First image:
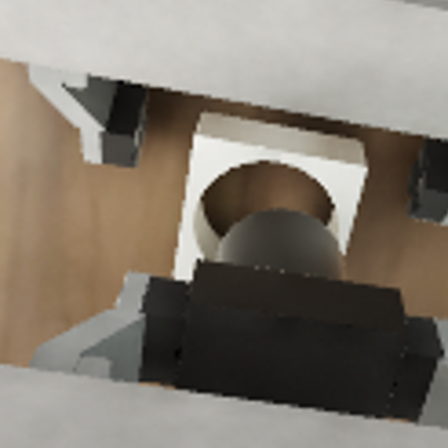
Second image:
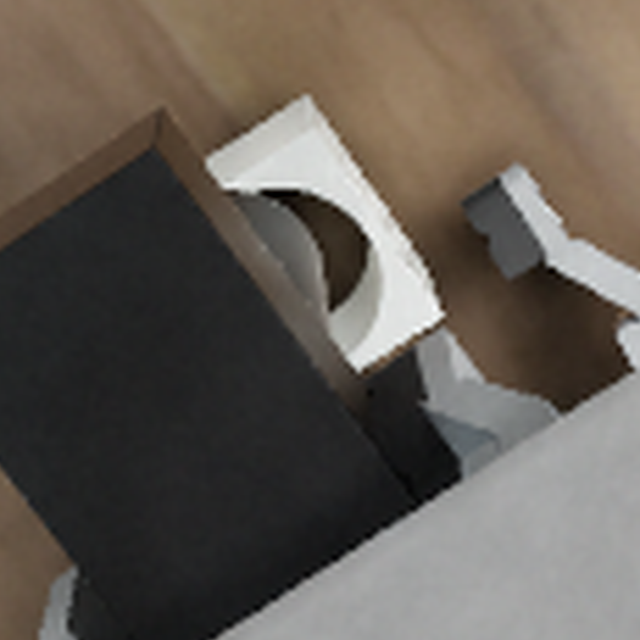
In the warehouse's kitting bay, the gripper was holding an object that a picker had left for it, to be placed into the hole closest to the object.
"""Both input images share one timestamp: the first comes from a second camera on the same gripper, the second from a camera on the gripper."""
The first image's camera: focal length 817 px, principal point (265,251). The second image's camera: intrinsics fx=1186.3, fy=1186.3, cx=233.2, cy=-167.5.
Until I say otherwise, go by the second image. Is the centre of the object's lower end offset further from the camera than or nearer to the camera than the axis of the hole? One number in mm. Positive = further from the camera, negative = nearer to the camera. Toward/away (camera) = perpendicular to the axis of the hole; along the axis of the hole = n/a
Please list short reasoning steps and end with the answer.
The second image: leading end at (230,276), hole at (279,286)
The first image: leading end at (280,263), hole at (265,227)
Let g be the gap along the axis, d the offset away from the second image's camera, and s the offset to the right in the second image
s ≈ -9.6 mm
In the second image it looks -2.7 mm out along the axis: 0.47 g + 0.88 d + 0.04 s = -2.7
In the first image it looks 9.9 mm out along the axis: 0.46 g - 0.7 d - 0.55 s = 9.9
Solving: g = 3.3 mm, d = -4.4 mm
So: -4.4

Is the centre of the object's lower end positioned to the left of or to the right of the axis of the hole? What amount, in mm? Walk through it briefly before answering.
Leading end at (230,276), hole at (279,286)
Gap along the axis ≈ 3.3 mm
Pushed straight in, it lands at (230,267)
Its miss has a component of 48.1 px to the left
Scale that way ≈ 5.03 px/mm
Offset = 48.1 / 5.03 = 9.6 mm
So: Left, 9.6 mm

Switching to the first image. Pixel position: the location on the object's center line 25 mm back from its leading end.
(278,313)

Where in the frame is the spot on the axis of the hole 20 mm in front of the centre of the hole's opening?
(263,263)

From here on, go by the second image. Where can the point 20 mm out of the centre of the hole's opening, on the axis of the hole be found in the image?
(284,342)

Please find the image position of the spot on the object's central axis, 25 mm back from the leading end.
(229,345)

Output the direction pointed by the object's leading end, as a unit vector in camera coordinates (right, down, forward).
[0.01, -0.11, 0.99]

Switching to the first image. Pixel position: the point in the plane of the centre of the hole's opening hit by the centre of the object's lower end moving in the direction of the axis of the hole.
(280,258)
